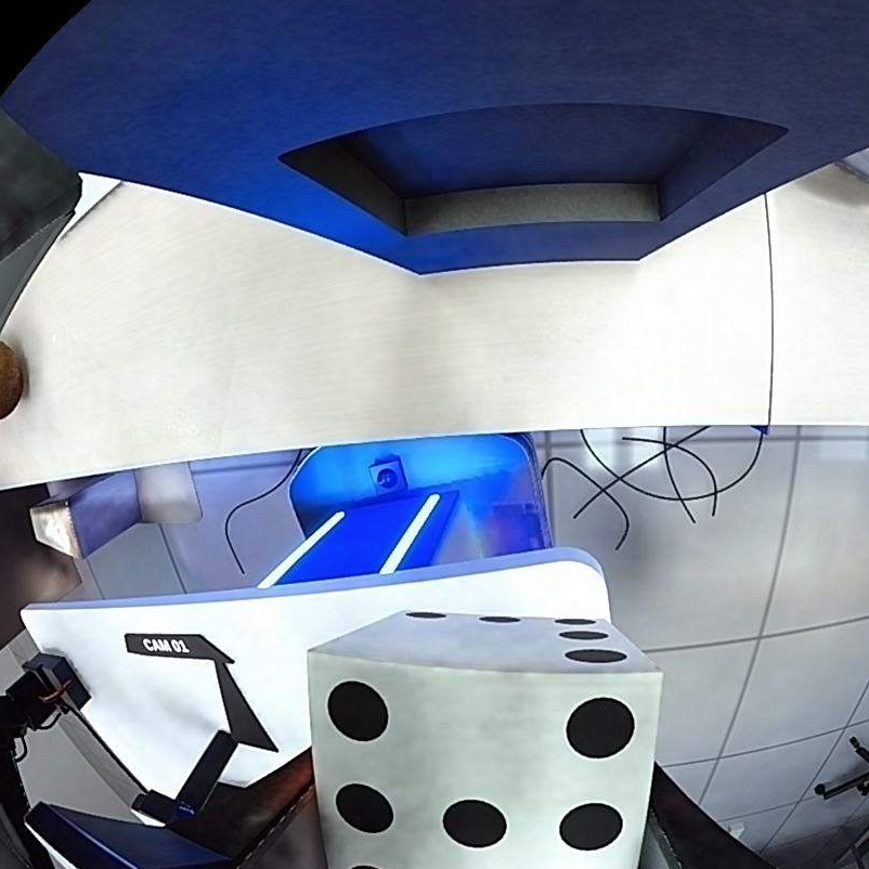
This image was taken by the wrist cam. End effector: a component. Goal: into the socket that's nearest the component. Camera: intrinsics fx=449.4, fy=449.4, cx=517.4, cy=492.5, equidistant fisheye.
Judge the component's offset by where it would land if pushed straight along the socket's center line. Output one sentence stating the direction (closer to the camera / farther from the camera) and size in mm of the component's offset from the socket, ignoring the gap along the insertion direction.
The component is 5 mm closer to the camera.

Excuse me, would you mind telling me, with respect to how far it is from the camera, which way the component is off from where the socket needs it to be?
Too near the camera

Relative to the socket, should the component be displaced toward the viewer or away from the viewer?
Away from the viewer

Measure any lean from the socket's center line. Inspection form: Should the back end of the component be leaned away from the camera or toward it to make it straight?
The back end should be leaned 28° away from the camera.

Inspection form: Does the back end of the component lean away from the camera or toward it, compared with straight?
The back end leans 28° toward the camera.

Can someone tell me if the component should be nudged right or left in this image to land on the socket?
It should be nudged right.

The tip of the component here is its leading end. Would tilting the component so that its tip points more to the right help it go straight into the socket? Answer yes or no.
no

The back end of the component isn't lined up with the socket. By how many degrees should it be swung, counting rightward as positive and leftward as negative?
+6°

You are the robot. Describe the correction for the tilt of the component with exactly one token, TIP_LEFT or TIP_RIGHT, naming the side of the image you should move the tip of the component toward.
TIP_LEFT
